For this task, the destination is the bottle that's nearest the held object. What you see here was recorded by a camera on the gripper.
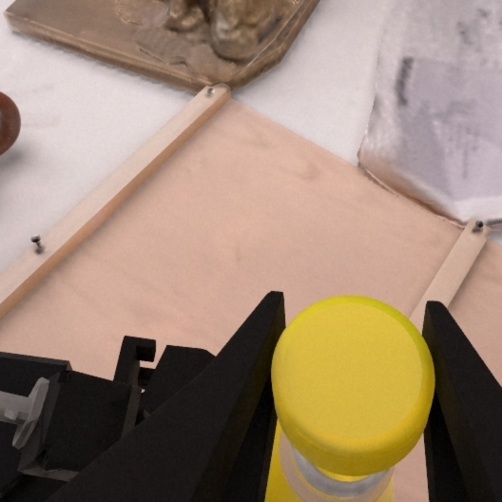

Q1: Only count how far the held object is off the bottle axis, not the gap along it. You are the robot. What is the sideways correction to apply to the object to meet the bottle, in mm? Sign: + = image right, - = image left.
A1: +3.2 mm

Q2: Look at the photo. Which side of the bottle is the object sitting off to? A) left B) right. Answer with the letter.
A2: A

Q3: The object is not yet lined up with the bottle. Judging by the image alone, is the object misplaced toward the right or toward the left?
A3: Toward the left

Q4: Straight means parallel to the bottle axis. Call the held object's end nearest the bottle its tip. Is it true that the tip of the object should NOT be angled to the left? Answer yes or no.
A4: no

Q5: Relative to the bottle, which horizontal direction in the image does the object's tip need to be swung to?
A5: Left
